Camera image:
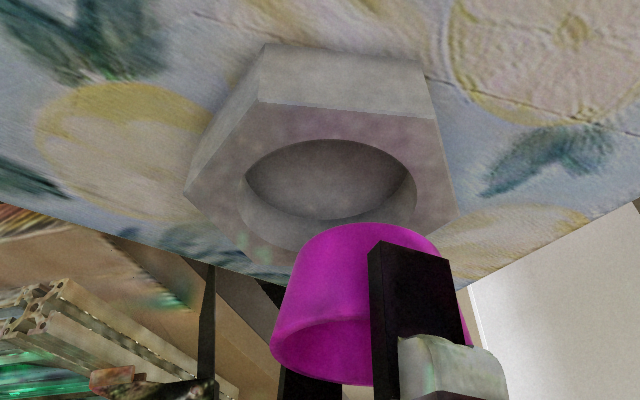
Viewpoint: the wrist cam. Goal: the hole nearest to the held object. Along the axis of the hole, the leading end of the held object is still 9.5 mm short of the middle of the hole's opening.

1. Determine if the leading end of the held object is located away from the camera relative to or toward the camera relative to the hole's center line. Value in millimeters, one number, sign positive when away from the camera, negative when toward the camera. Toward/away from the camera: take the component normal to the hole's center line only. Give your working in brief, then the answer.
Leading end at (367,258), hole at (326,206)
Gap along the axis ≈ 9.5 mm
Pushed straight in, it lands at (365,236)
Its miss has a component of 32.1 px away from the camera
Scale that way ≈ 1.72 px/mm
Offset = 32.1 / 1.72 = 18.7 mm
Answer: +18.7

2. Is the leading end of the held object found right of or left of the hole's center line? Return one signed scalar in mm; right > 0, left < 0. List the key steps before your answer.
Leading end at (367,258), hole at (326,206)
Gap along the axis ≈ 9.5 mm
Pushed straight in, it lands at (365,236)
Its miss has a component of 36.9 px right
Scale that way ≈ 2.88 px/mm
Offset = 36.9 / 2.88 = 12.8 mm
Answer: +12.8

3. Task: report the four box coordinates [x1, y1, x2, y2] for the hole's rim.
[236, 139, 417, 254]

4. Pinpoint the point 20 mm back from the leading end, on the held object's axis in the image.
(368,312)

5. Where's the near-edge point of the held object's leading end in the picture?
(367,218)

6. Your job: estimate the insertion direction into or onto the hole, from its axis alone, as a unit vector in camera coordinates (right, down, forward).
[-0.01, -0.77, 0.64]

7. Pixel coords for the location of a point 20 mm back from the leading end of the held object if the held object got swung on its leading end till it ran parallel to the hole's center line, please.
(373,312)
